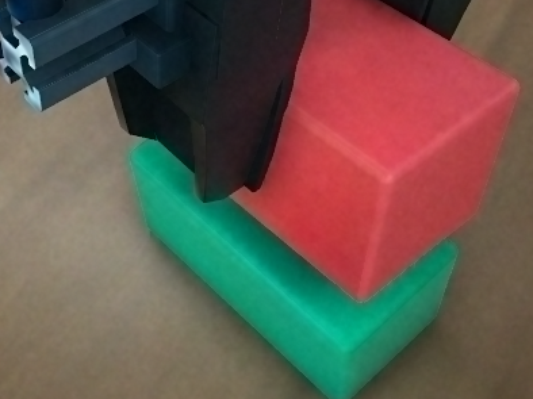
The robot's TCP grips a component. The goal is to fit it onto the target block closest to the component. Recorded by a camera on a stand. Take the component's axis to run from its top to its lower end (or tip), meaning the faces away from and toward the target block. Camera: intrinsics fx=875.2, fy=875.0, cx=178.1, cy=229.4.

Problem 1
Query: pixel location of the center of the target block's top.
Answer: (284, 196)
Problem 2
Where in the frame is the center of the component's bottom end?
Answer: (289, 159)
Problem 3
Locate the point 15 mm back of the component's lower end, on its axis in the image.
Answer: (294, 96)
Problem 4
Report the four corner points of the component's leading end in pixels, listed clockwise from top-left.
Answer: (120, 110), (234, 44), (479, 214), (360, 309)
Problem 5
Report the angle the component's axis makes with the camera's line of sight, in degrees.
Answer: 44.4°
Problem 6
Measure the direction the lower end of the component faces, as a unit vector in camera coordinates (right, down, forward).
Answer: [0.03, 0.64, 0.77]
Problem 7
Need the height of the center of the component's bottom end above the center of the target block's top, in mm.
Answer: 11.9 mm
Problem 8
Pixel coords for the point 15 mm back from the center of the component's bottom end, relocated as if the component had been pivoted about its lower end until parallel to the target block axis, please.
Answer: (289, 107)
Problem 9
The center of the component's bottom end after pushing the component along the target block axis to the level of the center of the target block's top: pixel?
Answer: (288, 195)
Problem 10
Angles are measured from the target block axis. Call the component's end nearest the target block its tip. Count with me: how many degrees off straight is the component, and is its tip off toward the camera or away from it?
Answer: 8.9 degrees, toward the camera.
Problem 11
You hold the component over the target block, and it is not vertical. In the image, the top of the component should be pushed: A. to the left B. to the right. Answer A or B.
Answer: A
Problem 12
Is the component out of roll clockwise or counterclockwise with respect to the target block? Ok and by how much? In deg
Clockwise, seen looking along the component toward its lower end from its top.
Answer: clockwise, 0.8°
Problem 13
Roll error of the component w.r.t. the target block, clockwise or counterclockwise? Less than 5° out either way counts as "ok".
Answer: ok
